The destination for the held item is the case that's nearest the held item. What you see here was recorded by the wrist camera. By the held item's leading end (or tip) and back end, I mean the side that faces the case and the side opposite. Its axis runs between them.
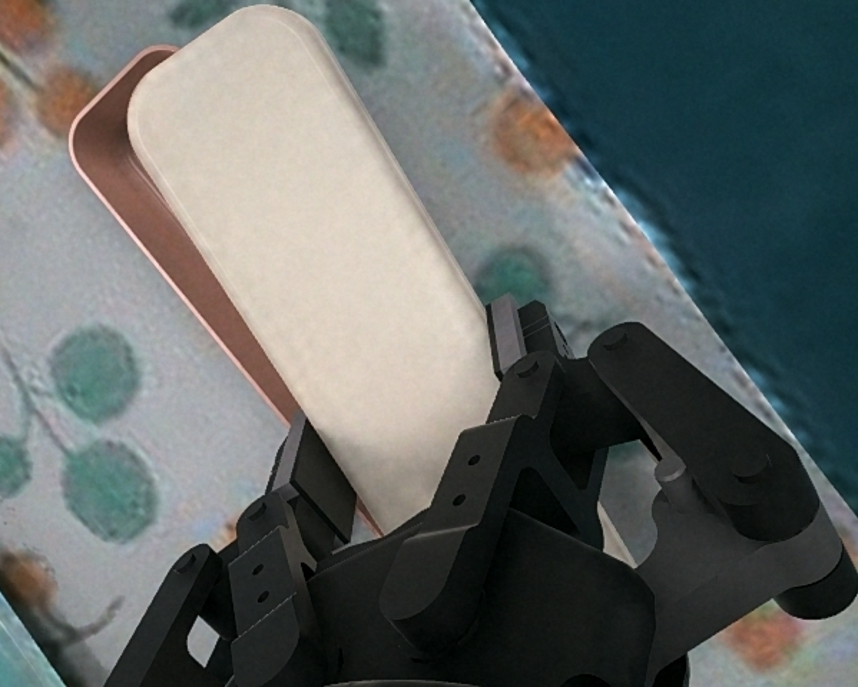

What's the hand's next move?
Tilt the held item's back end 4° left, pivoting on its leading end. Roll it 8° counterclockwise, as seen from its back end. Shift the held item 22.8 mm left and 3.3 mm up in the image. Then slide it straight on.
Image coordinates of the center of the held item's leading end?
(420, 401)
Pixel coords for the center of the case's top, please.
(342, 375)
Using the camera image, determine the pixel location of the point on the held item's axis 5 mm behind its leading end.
(418, 407)
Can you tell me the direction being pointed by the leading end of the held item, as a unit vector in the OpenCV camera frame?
[0.09, -0.24, 0.97]
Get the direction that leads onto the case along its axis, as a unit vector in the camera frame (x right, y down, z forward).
[0.16, -0.22, 0.96]
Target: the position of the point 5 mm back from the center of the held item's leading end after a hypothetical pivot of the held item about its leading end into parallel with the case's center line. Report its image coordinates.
(416, 407)
